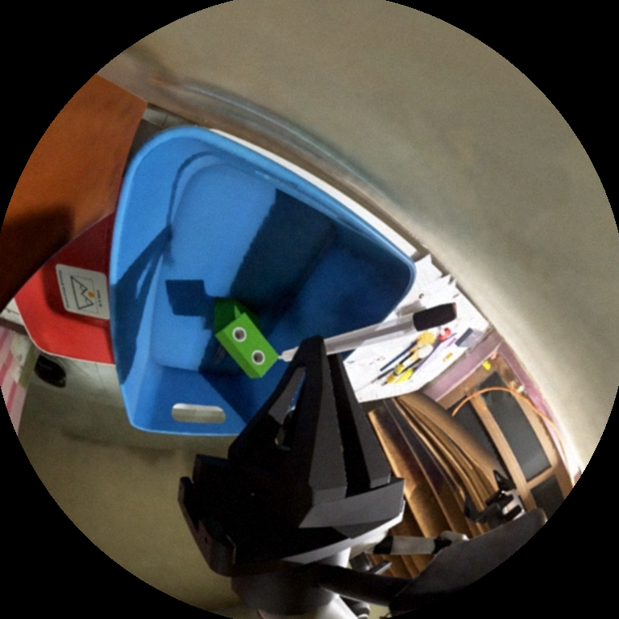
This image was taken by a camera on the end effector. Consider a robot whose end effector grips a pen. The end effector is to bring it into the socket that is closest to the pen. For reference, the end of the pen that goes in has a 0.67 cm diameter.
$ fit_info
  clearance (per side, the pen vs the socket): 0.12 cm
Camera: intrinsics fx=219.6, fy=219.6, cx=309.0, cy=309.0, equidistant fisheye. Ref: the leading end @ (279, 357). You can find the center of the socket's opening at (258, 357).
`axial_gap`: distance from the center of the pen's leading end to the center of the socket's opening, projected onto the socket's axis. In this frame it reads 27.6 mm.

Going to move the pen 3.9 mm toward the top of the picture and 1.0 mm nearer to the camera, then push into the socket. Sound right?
Yes. It's already straight, so go ahead.
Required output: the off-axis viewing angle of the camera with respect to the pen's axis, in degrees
32.6 deg
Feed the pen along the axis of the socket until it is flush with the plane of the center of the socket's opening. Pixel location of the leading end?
(260, 361)
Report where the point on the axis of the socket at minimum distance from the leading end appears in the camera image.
(276, 352)
